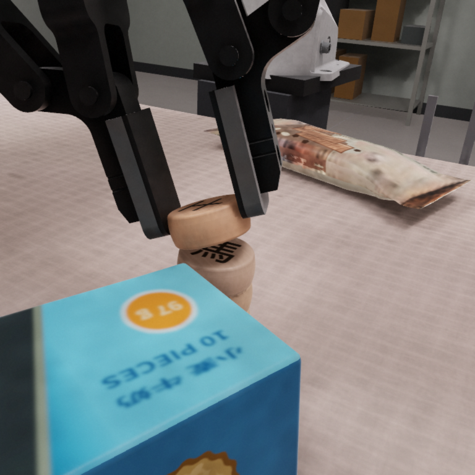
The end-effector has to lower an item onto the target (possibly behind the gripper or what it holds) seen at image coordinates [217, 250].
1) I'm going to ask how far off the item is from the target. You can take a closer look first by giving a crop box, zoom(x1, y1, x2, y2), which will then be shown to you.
zoom(120, 170, 280, 330)
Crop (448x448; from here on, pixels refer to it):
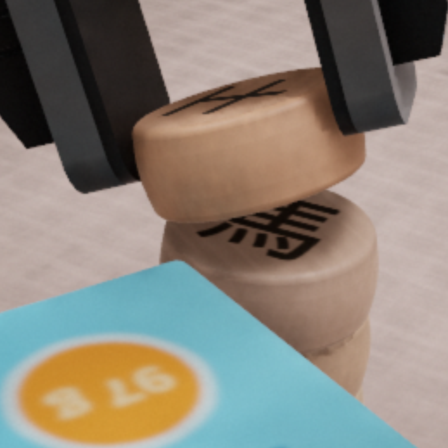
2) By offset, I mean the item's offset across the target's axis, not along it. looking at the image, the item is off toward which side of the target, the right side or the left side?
the left side
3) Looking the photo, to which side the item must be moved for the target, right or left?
Right
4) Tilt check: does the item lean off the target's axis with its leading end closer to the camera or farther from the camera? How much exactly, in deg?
closer, 13.3°
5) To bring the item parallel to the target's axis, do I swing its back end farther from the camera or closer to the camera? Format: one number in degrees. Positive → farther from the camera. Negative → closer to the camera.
-13.3
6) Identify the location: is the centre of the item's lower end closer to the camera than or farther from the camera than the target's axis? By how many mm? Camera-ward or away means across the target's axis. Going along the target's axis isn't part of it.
closer, 2 mm
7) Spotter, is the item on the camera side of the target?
Yes
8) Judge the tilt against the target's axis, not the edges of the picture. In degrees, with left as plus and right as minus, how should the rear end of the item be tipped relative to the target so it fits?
-17.0°
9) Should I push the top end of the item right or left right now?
Right
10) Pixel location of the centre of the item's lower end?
[262, 187]
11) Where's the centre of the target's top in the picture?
[271, 223]
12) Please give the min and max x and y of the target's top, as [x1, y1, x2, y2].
[165, 176, 377, 277]
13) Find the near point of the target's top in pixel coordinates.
[269, 278]
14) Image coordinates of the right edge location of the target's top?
[378, 228]
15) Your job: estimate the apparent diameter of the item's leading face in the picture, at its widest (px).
220 px
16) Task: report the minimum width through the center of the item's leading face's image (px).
49 px
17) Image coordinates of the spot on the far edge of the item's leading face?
[270, 161]
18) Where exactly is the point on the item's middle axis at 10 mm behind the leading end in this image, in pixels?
[238, 101]
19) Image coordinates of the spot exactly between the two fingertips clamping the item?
[237, 77]
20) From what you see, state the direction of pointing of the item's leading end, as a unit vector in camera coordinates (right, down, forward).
[0.25, 0.94, 0.23]
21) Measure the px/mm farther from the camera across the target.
4.1
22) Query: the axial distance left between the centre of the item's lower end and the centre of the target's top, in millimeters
6 mm
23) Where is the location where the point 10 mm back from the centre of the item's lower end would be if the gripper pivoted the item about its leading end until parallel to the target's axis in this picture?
[265, 104]
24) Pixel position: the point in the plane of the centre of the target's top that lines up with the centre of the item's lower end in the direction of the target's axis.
[260, 231]
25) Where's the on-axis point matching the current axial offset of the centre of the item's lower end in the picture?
[273, 179]
